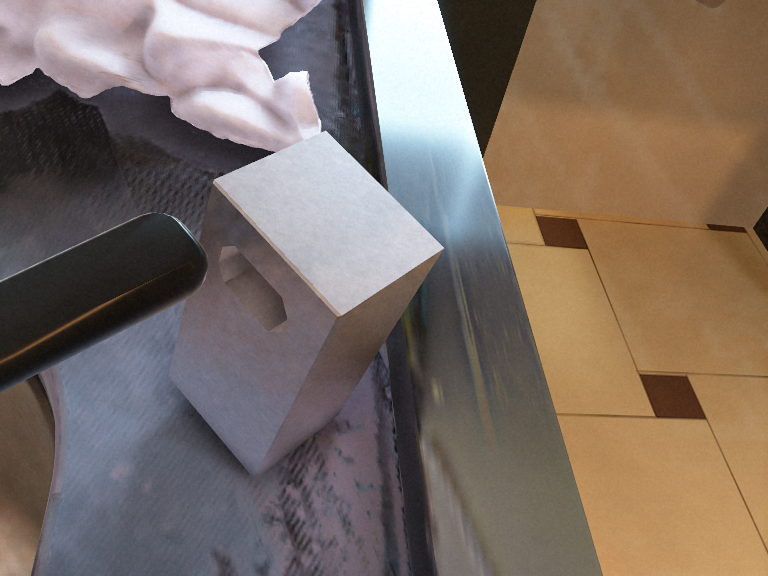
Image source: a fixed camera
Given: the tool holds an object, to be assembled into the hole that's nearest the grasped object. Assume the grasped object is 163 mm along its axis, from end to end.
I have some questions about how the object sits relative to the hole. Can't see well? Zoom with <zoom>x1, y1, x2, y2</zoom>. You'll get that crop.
<zoom>0, 80, 410, 490</zoom>
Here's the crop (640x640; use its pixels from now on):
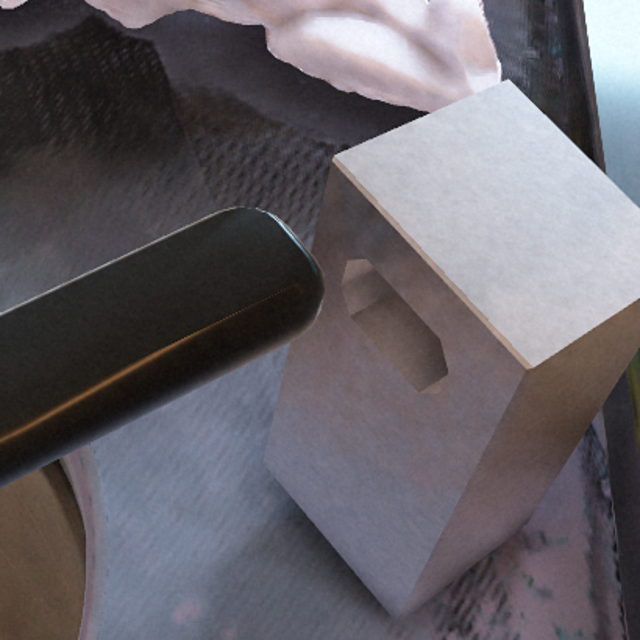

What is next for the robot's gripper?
Shift the object 13 mm down in the image and 4 mm closer to the camera. Then push it straight in.
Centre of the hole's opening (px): [393, 327]
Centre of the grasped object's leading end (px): [299, 252]
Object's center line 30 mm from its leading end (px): [69, 364]
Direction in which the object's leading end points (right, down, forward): [0.68, -0.44, 0.59]

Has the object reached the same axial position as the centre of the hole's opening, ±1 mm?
No
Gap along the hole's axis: 4 mm
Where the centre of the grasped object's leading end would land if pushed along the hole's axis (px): [325, 240]
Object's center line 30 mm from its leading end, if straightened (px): [71, 364]
